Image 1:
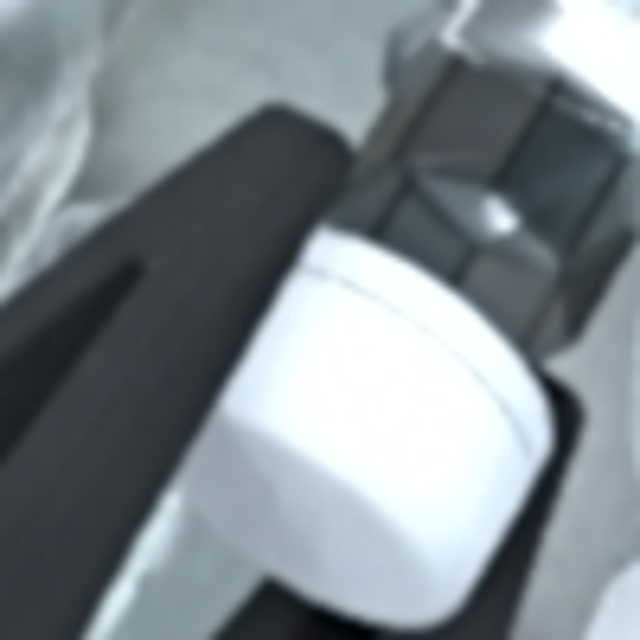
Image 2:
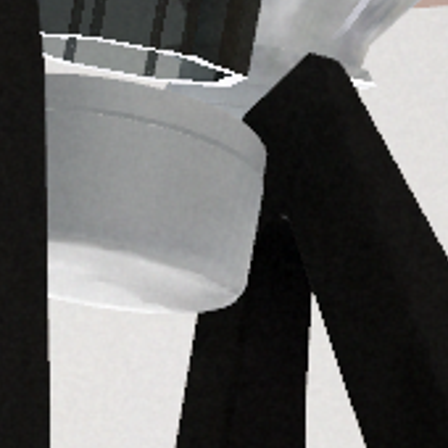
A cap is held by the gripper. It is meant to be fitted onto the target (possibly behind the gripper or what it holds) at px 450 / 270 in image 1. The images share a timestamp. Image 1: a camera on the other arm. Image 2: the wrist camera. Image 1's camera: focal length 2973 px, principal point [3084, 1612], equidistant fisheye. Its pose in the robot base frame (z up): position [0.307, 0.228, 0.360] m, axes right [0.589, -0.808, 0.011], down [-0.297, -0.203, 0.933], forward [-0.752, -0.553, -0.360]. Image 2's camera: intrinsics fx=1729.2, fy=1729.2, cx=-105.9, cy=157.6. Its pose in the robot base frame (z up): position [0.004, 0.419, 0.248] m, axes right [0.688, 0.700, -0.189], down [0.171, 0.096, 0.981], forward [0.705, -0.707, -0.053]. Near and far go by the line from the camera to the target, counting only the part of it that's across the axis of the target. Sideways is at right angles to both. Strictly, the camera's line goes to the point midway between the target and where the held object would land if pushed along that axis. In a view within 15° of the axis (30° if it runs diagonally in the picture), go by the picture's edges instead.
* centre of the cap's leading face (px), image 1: [399, 349]
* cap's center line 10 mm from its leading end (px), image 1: [325, 470]
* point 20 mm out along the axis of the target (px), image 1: [324, 494]
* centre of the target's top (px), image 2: [123, 60]
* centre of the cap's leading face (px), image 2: [111, 127]
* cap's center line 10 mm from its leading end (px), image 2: [92, 230]
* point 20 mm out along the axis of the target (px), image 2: [84, 270]
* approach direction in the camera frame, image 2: [0.19, -0.98, 0.05]
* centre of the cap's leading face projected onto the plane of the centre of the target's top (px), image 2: [124, 58]
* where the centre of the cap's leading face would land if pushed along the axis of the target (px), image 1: [440, 279]
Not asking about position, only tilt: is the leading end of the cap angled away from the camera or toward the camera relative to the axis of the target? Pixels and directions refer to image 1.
toward
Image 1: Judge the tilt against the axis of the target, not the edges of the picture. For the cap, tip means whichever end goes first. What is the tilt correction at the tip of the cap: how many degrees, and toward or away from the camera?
12° away from the camera
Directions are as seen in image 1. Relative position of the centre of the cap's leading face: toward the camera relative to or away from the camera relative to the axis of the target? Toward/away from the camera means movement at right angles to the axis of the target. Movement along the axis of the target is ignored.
away
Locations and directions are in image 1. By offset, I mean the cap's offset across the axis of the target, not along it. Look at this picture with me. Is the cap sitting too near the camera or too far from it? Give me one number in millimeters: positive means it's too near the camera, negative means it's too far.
-1.6 mm
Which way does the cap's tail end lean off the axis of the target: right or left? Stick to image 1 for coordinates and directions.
left
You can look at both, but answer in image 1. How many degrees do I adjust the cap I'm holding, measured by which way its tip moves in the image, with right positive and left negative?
-3°
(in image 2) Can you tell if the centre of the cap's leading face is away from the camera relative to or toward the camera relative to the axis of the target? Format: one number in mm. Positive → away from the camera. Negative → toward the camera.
-1.6
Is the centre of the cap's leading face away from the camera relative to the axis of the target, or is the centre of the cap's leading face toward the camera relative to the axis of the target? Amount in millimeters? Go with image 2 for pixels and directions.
1.6 mm toward
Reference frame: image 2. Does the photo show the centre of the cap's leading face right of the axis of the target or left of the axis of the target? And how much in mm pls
0.1 mm right
